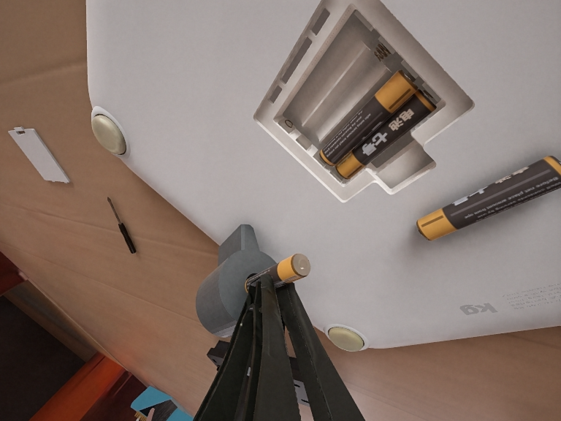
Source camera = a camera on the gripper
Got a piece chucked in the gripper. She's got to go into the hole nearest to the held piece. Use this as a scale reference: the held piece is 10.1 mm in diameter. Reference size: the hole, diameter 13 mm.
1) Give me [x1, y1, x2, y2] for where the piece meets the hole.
[210, 230, 310, 330]
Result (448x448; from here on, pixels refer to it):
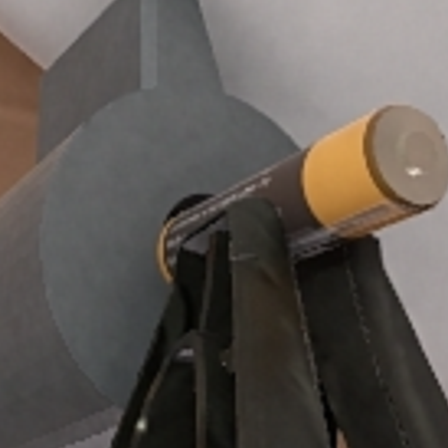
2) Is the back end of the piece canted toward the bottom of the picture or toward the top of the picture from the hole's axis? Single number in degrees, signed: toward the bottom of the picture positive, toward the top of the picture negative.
3
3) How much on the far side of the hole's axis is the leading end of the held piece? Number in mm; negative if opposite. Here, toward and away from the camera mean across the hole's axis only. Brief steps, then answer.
Leading end at [192, 255], hole at [208, 244]
Gap along the axis ≈ 1.1 mm
Pushed straight in, it lands at [188, 258]
Its miss has a component of 24.3 px to the near side
Scale that way ≈ 6.96 px/mm
Offset = 24.3 / 6.96 = 3.5 mm
Final answer: -3.5
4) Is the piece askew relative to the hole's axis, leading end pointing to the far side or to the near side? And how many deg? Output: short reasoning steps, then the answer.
If it were straight, the piece would be seen about 33° from end-on
It's seen about 30° from end-on
Its back end leans 33 - 30 = 3° to the near side, so its leading end points to the far side
Final answer: Far side, 3°
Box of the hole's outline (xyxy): [162, 193, 252, 298]
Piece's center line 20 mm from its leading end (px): [278, 216]
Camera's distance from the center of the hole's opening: 13.3 cm
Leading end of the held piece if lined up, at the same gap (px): [212, 242]
